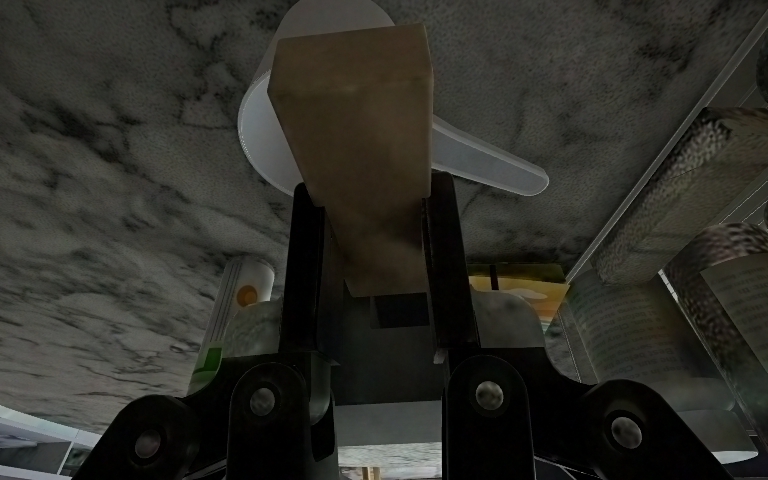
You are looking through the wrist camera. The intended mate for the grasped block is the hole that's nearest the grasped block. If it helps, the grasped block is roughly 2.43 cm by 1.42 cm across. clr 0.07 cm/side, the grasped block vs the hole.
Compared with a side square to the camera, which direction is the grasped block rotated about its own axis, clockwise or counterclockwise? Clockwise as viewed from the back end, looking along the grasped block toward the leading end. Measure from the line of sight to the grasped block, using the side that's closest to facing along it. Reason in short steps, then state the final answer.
Across its leading end, its midline runs from [351, 278] to [426, 272]
Square to the camera, that would run from [351, 282] to [425, 268]
So it's rolled about 7° clockwise
Answer: clockwise
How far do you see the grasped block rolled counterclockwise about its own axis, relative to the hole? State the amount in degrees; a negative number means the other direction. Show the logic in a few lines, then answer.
Across its leading end, its midline runs from [351, 278] to [426, 272]
Matched to the hole, that would run from [351, 278] to [426, 272]
So it's rolled about 0°
Answer: 0
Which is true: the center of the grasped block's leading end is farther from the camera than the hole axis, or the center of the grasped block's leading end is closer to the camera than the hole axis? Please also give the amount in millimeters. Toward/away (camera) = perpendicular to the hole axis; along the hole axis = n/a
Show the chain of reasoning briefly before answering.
Leading end at [388, 275], hole at [409, 304]
Gap along the axis ≈ 7.0 mm
Pushed straight in, it lands at [390, 286]
Its miss has a component of 20.3 px farther from the camera
Scale that way ≈ 2.62 px/mm
Offset = 20.3 / 2.62 = 7.7 mm
Answer: farther, 7.7 mm
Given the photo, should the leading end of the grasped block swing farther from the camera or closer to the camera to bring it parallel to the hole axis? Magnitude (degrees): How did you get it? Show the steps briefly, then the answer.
Leading end at [388, 275]
50 mm back along its center line: [369, 168]
If it were straight, that would be at [366, 149]
The difference has a component of 18.5 px closer to the camera
At about 2.92 px/mm, that's 18.5 / 2.92 = 6.3 mm
Its back end leans asin(6.3 / 50) = 7° that way, so its leading end points farther from the camera
Answer: closer, 7 degrees
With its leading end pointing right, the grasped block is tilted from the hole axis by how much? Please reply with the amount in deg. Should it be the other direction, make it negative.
0
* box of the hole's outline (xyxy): [370, 281, 452, 329]
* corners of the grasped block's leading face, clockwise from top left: [351, 259], [424, 253], [428, 292], [351, 298]
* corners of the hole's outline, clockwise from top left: [370, 287], [445, 281], [452, 323], [370, 329]
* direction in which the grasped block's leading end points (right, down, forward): [0.09, 0.53, 0.84]
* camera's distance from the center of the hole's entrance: 12.2 cm
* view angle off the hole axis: 29 degrees
